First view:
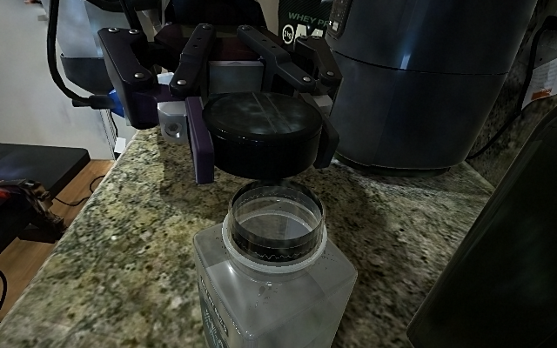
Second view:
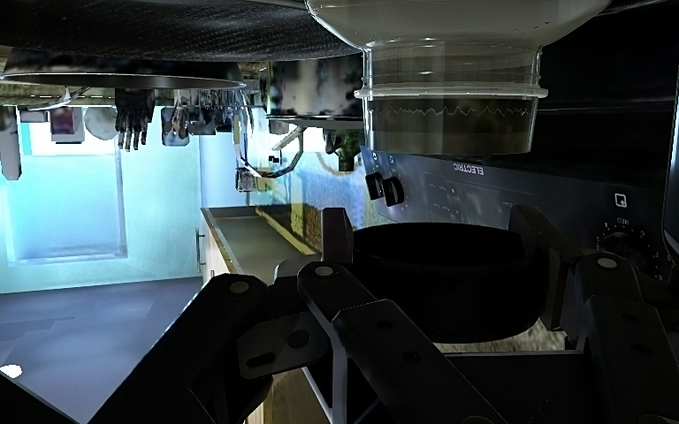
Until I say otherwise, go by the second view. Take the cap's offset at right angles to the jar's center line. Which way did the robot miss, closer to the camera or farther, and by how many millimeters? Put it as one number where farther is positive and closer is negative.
-17.0 mm
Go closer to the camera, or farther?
Farther.
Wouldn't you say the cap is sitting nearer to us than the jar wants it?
Yes
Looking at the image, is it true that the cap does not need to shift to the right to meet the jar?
No
